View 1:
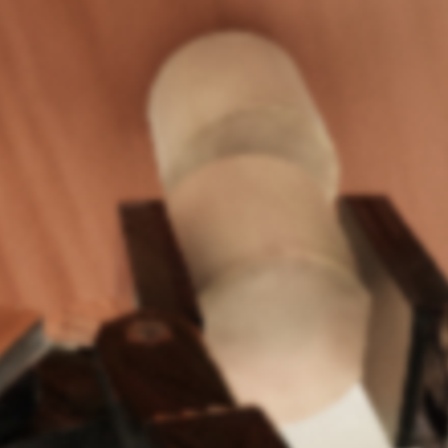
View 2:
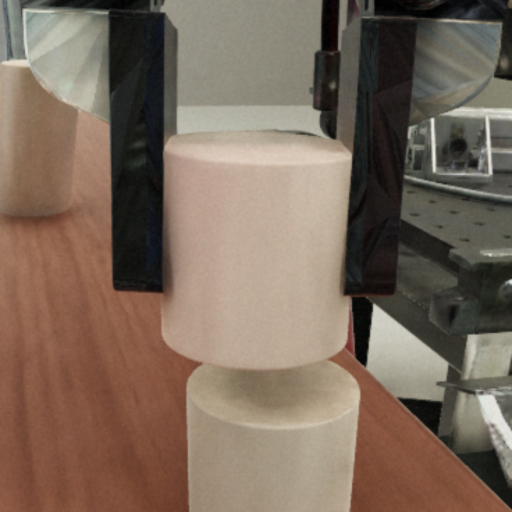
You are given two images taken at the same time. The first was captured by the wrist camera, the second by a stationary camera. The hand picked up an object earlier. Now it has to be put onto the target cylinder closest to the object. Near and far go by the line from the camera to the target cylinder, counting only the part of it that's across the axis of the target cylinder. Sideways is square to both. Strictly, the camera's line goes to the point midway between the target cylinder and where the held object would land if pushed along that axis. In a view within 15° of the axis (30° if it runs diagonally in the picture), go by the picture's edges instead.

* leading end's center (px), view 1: (242, 236)
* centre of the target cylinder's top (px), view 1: (253, 186)
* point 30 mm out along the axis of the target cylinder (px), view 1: (291, 295)
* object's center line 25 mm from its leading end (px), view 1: (273, 330)
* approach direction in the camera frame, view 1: [-0.03, -0.51, 0.86]
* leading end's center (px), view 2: (254, 334)
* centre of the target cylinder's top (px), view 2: (273, 383)
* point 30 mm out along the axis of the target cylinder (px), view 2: (281, 205)
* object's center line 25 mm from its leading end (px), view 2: (260, 174)
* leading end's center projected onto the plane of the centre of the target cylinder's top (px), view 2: (253, 391)
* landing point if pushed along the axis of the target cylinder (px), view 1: (232, 202)
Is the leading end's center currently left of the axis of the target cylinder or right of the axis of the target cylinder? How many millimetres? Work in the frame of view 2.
left, 3.3 mm
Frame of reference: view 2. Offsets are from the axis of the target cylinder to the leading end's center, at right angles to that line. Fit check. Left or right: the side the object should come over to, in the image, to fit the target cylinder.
Right
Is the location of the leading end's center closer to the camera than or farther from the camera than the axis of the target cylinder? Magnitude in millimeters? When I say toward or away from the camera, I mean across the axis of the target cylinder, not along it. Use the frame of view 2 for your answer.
closer, 3.1 mm
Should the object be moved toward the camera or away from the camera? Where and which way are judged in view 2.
away from the camera
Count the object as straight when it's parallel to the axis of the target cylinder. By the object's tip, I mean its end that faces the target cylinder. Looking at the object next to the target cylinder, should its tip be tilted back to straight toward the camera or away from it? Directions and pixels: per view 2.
Its tip should be tilted back away from the camera.
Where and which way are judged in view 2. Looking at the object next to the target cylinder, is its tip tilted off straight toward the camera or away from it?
Its tip is tilted off toward the camera.
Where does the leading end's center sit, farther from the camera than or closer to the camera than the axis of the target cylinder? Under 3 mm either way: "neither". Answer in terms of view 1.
neither
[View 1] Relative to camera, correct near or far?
Near
